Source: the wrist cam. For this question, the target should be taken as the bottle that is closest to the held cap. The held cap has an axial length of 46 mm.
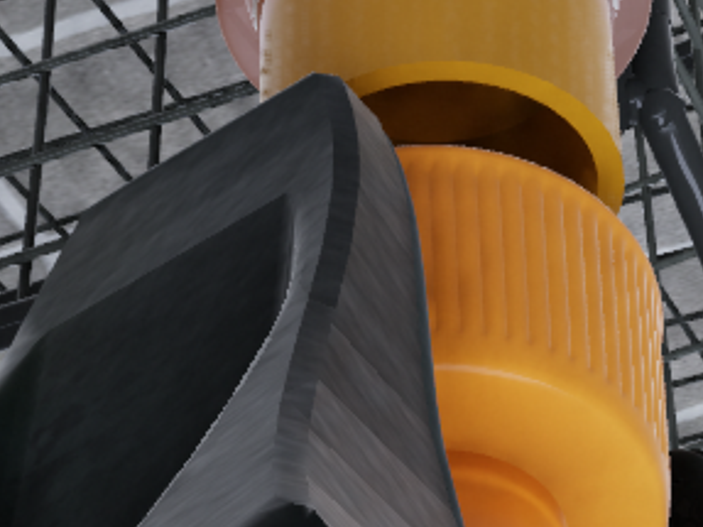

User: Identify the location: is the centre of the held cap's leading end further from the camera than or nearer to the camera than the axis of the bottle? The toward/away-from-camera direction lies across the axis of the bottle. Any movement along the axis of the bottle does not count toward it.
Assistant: further
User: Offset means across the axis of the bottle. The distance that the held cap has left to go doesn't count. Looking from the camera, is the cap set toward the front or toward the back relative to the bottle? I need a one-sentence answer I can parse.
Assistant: It is set toward the back.
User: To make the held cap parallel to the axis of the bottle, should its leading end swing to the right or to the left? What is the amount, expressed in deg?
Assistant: 1° right
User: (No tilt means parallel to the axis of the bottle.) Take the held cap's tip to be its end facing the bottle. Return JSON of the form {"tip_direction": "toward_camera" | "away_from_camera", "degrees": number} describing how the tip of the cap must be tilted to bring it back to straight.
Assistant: {"tip_direction": "toward_camera", "degrees": 9}
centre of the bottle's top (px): (443, 191)
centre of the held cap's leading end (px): (426, 329)
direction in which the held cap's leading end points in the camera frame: [-0.10, -0.68, 0.73]
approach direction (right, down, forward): [-0.08, -0.79, 0.61]
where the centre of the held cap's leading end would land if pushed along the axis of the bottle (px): (421, 215)
